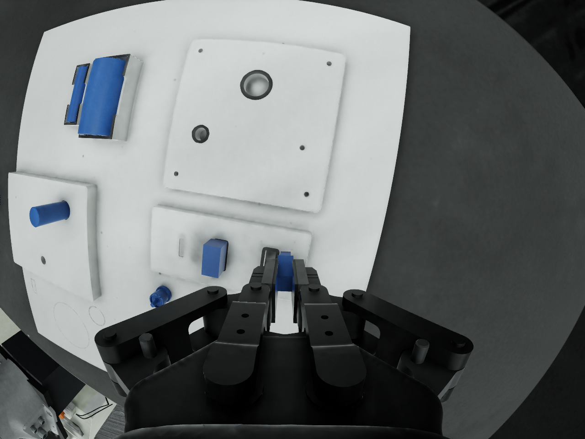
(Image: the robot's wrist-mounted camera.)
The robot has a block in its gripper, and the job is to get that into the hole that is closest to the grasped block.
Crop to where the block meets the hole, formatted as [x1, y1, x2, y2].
[240, 200, 340, 300]
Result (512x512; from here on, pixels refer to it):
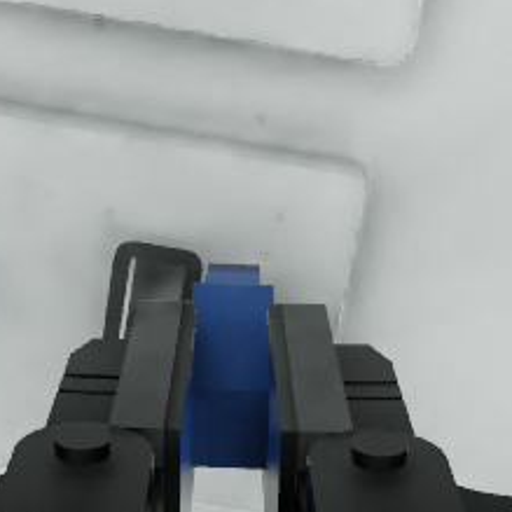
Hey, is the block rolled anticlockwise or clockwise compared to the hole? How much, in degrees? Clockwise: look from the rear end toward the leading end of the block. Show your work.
Across its leading end, its midline runs from [205, 328] to [256, 330]
Matched to the hole, that would run from [205, 325] to [256, 333]
So it's rolled about 7° anticlockwise
=> Anticlockwise, 7°
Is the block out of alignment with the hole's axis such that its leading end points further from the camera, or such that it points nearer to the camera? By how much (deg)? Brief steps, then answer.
If it were straight, the block would be seen about 20° from end-on
It's seen about 25° from end-on
Its rear end leans 25 - 20 = 5° further from the camera, so its leading end points nearer to the camera
=> Nearer, 5°
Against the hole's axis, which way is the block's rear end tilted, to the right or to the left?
Right
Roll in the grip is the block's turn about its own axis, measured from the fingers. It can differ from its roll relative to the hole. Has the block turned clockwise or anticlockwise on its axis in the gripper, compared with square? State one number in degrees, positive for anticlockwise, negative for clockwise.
-1
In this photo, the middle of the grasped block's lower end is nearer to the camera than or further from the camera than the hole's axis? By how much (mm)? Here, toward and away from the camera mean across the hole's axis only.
Nearer, 6.0 mm
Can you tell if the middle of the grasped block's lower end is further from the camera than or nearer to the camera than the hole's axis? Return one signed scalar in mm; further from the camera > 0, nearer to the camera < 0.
-6.0
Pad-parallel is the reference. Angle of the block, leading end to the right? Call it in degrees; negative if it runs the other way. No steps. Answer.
0
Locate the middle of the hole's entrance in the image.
[147, 329]
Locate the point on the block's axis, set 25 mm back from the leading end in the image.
[229, 424]
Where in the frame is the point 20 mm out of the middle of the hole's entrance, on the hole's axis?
[131, 386]
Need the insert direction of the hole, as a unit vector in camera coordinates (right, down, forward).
[0.01, -0.18, 0.98]
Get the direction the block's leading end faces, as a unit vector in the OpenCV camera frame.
[-0.02, -0.26, 0.97]
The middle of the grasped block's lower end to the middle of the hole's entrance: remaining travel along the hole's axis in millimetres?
9.7 mm
